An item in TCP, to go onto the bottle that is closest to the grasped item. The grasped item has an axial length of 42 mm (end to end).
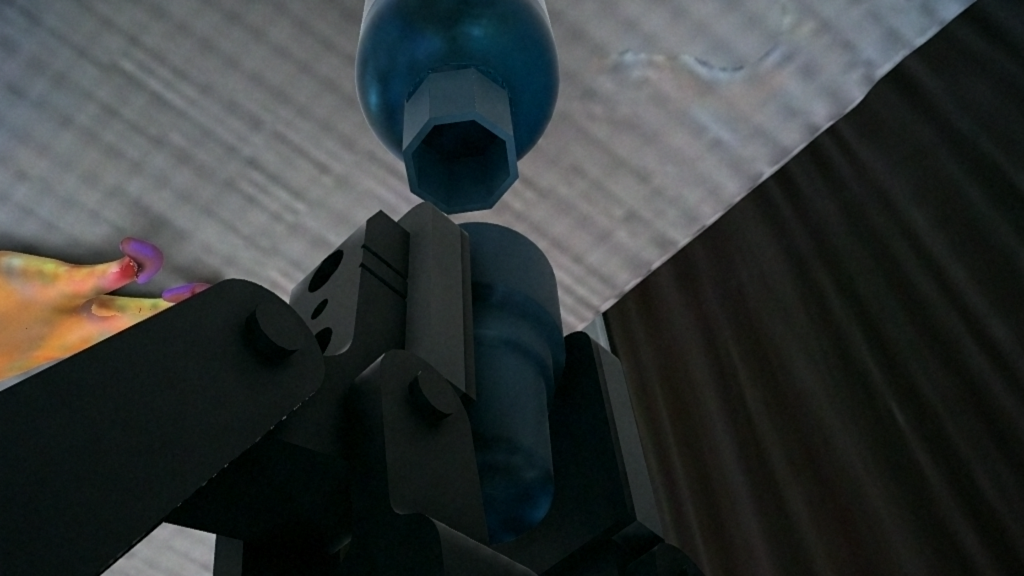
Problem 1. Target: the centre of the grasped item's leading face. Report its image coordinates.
(476, 291)
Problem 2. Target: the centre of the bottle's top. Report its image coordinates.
(461, 164)
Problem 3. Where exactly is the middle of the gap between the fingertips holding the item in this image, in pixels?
(474, 348)
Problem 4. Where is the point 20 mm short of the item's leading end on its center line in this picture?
(479, 380)
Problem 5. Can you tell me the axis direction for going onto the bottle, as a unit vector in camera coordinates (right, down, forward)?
[-0.06, -0.56, 0.83]
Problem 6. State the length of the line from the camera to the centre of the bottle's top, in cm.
17.1 cm
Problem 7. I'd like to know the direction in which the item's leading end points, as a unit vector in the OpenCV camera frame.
[-0.05, -0.58, 0.81]
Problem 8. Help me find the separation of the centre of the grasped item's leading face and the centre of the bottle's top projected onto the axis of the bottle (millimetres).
22.7
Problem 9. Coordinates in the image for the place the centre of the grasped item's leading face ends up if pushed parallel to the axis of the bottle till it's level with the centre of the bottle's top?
(471, 213)
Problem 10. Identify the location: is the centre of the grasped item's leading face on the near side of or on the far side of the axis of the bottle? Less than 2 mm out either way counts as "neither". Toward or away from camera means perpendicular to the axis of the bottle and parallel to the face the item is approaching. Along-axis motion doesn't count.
Far side
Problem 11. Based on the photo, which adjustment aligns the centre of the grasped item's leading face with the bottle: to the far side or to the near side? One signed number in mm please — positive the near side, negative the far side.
+9.1
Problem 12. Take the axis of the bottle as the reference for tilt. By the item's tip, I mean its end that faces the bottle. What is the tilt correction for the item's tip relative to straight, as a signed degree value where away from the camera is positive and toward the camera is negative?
+2°
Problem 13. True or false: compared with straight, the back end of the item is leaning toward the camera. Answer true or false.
false
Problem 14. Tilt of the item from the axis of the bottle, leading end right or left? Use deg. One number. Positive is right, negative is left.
+1
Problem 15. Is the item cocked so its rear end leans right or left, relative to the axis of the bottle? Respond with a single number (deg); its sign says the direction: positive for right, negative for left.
-1
